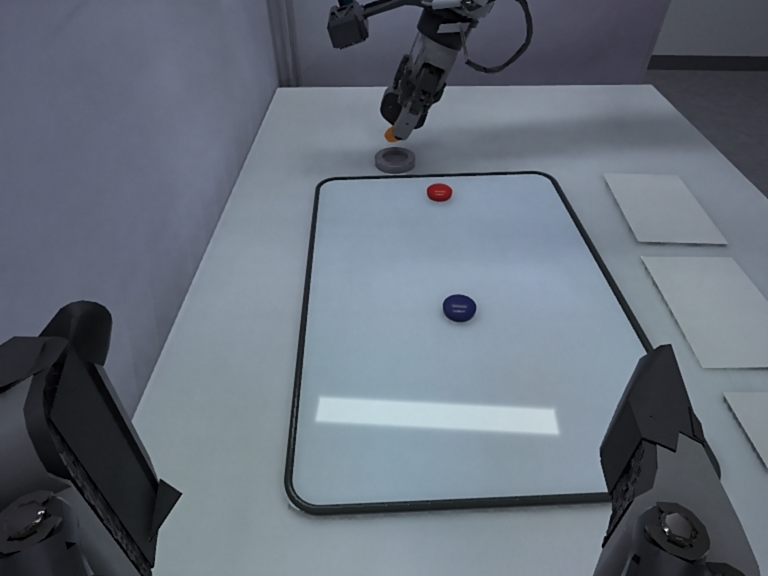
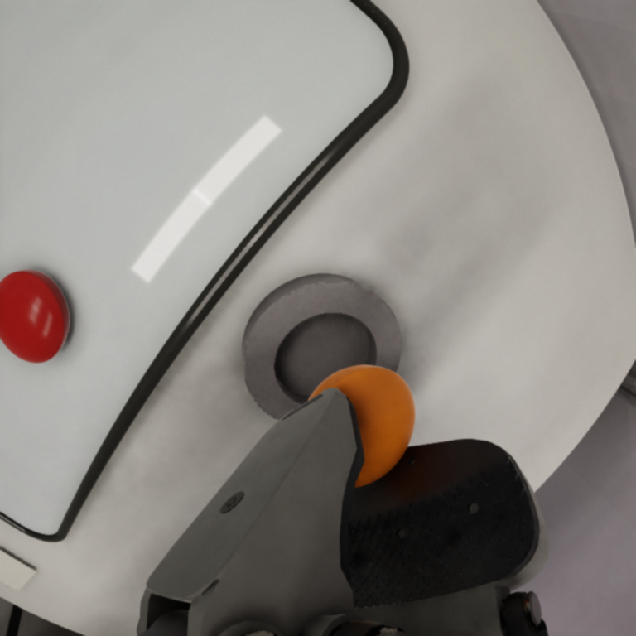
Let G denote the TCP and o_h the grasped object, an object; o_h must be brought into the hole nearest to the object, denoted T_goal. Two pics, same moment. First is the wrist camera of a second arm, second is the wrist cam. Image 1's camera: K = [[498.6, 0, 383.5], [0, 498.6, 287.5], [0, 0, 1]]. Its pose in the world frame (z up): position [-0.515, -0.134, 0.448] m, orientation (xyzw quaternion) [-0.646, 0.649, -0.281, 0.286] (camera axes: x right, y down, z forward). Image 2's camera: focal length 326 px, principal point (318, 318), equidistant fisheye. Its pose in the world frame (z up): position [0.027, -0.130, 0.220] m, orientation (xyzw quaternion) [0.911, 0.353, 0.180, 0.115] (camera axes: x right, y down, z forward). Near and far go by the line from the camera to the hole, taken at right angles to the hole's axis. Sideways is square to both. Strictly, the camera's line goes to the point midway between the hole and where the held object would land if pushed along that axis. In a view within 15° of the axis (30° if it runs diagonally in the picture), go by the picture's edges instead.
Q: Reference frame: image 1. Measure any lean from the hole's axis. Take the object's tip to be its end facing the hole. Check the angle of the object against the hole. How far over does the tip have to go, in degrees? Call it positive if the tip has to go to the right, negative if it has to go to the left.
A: -20.6°
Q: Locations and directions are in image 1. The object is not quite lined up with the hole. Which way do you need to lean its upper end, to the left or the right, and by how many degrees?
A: To the right, 20.6°
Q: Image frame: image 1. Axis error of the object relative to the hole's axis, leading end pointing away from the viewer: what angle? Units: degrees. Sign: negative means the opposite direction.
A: 1.4
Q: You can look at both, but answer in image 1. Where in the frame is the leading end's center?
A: (397, 135)
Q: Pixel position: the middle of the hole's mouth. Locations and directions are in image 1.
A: (395, 156)
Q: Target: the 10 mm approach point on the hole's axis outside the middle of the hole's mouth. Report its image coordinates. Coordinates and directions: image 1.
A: (395, 149)
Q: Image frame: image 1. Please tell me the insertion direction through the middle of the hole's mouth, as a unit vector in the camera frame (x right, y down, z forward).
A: [0.01, 0.73, 0.68]
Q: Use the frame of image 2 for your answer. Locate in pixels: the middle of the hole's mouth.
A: (327, 363)
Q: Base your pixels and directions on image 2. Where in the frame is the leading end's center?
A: (352, 422)
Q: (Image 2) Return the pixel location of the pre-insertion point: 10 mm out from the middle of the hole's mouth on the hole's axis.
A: (337, 379)
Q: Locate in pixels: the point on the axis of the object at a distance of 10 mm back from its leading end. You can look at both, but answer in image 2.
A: (376, 436)
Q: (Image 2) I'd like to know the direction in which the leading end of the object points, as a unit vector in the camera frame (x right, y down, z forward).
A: [-0.46, -0.05, 0.89]
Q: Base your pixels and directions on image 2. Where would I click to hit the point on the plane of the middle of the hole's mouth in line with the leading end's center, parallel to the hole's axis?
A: (322, 368)
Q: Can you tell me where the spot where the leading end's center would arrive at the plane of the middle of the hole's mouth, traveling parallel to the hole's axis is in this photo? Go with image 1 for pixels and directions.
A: (396, 156)
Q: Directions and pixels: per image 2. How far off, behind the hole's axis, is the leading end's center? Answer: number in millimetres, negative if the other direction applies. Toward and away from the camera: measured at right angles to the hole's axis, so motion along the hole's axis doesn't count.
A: 0.6
